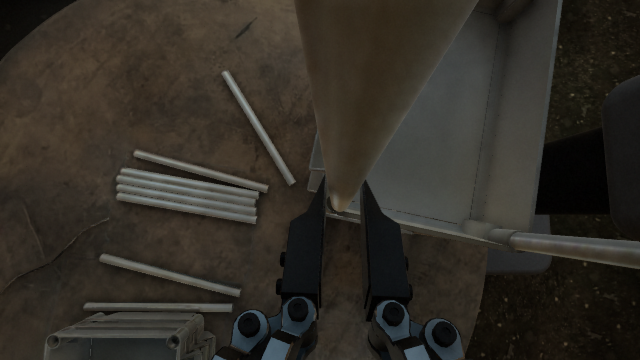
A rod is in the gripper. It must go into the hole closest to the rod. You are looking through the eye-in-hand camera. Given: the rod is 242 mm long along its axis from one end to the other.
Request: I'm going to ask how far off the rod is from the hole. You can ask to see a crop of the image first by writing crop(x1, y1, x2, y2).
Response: crop(280, 170, 380, 270)
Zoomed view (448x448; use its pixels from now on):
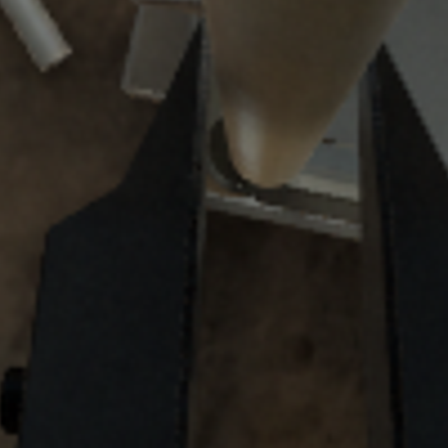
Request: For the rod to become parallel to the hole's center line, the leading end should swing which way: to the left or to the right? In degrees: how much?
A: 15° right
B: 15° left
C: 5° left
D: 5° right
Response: C
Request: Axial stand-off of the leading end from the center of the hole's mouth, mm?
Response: Unclear when looking along the axis: roughly 0 to 14 mm. A look from the side would settle it.
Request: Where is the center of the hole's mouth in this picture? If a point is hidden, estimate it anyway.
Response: [249, 144]
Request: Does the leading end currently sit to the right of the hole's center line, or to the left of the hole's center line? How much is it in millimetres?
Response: Right, 3 mm
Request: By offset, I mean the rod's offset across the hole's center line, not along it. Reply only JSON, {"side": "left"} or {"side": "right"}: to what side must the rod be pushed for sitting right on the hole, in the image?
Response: {"side": "left"}
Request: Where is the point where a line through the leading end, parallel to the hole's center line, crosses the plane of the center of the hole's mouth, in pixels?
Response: [268, 147]
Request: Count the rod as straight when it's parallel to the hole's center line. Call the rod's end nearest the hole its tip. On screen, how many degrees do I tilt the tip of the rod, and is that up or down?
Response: 2°, up
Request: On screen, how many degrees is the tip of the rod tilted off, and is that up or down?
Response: 2°, down
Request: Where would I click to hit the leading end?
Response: [269, 146]
